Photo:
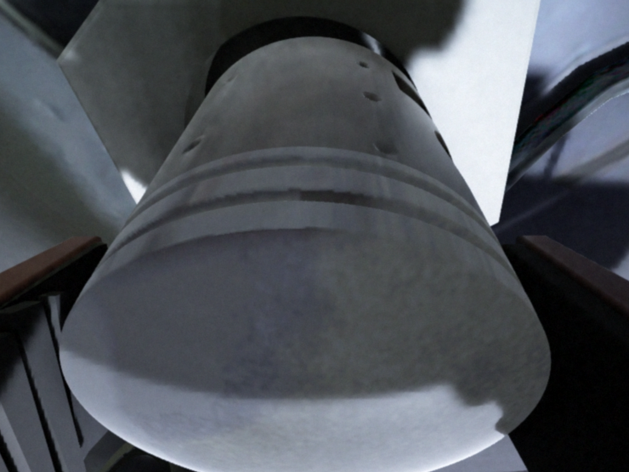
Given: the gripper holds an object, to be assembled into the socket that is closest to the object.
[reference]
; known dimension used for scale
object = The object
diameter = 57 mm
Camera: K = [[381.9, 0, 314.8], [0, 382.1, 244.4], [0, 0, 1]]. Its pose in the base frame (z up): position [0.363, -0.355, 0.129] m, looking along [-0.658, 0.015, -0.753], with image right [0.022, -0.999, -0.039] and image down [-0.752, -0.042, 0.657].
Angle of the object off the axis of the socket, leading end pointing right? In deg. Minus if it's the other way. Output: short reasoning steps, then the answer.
Leading end at (313, 166)
50 mm back along its center line: (307, 339)
If it were straight, that would be at (299, 339)
The difference has a component of 7.8 px right
At about 6.9 px/mm, that's 7.8 / 6.9 = 1.1 mm
Its rear end leans asin(1.1 / 50) = 1° that way, so its leading end points left
=> -1
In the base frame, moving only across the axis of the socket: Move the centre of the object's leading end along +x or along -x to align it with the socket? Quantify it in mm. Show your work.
Move right ≈ -2.6 mm, along [-0.08, -1.00, 0.00]
Move farther from the camera ≈ -2.2 mm, along [-1.00, 0.08, 0.00]
x: -2.6 × -0.08 + -2.2 × -1.0 = 2.4 mm
=> 2.4 mm +x
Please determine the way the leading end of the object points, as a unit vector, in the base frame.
[-0.01, 0.02, -1.00]
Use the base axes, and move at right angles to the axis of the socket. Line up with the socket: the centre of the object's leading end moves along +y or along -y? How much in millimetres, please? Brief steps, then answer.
Move right ≈ -2.6 mm, along [-0.08, -1.00, 0.00]
Move farther from the camera ≈ -2.2 mm, along [-1.00, 0.08, 0.00]
y: -2.6 × -1.0 + -2.2 × 0.08 = 2.4 mm
=> 2.4 mm +y
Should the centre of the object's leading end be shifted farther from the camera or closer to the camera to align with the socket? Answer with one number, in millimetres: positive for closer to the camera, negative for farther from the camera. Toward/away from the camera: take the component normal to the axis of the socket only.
2.2
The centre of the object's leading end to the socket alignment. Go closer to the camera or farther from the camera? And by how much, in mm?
2.2 mm closer
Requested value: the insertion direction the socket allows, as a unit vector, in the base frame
[0.00, 0.00, -1.00]
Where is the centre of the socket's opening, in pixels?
(304, 152)
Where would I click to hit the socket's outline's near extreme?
(317, 17)
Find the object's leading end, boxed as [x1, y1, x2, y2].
[195, 37, 433, 252]
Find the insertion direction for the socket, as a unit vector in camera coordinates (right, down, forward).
[0.04, -0.66, 0.75]
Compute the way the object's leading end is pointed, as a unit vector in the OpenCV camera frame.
[0.02, -0.65, 0.76]
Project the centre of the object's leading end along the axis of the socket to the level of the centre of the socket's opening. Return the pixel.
(314, 161)
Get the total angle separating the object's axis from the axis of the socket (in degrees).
1
